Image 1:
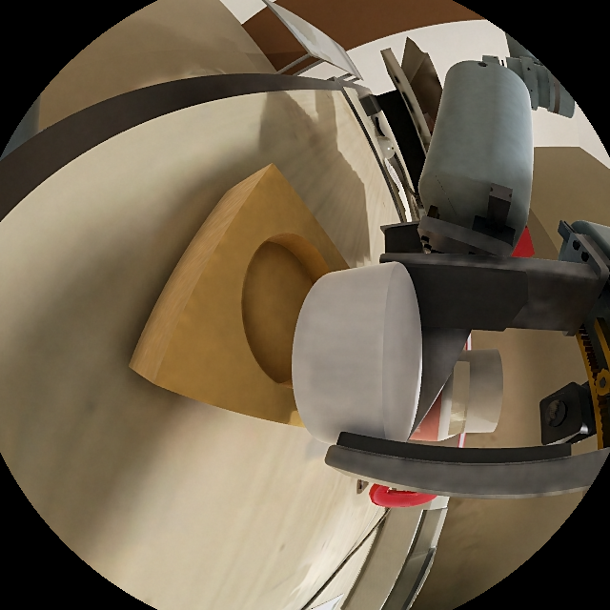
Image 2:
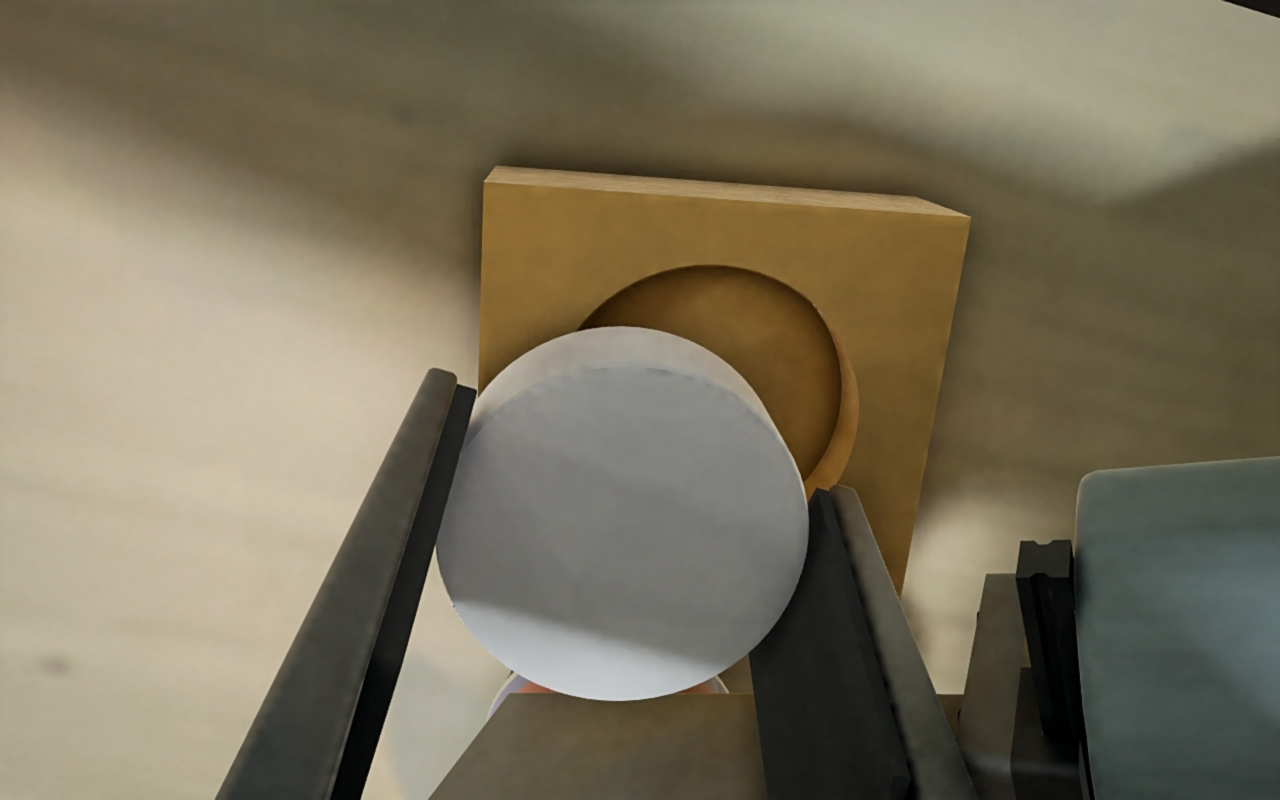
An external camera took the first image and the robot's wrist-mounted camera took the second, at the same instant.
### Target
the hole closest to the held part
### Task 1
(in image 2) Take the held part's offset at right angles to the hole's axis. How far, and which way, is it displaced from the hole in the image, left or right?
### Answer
16 mm left
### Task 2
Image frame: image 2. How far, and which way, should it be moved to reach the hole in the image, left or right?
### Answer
16 mm right
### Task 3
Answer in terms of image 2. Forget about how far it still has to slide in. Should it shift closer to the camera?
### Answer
Yes
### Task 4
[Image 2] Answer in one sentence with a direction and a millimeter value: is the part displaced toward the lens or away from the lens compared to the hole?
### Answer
It is displaced 1 mm away from the lens.
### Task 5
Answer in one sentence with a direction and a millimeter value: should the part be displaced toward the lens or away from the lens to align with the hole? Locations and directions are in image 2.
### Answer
It should be displaced 1 mm toward the lens.
